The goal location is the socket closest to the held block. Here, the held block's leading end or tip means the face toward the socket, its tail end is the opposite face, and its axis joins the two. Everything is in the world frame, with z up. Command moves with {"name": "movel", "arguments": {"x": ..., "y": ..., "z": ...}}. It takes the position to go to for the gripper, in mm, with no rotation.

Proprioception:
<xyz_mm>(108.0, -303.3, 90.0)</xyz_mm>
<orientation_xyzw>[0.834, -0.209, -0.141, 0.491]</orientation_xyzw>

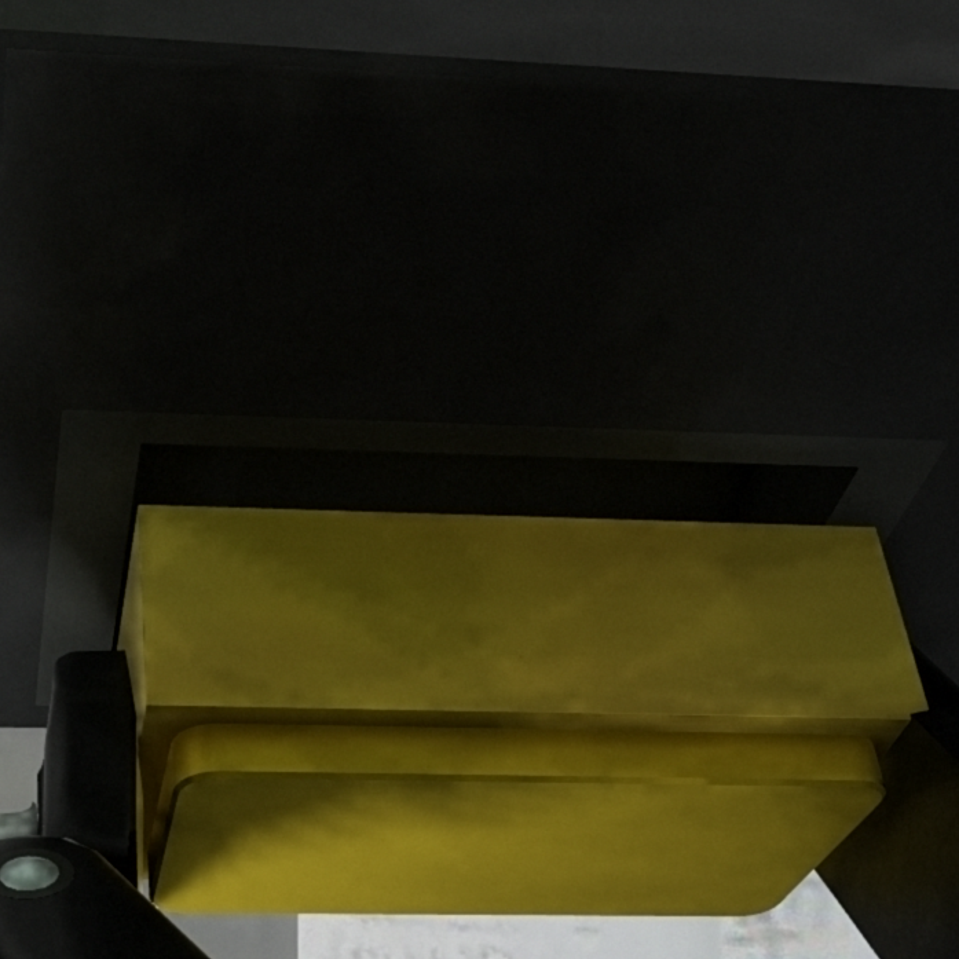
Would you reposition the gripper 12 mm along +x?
{"name": "movel", "arguments": {"x": 120.0, "y": -303.3, "z": 90.0}}
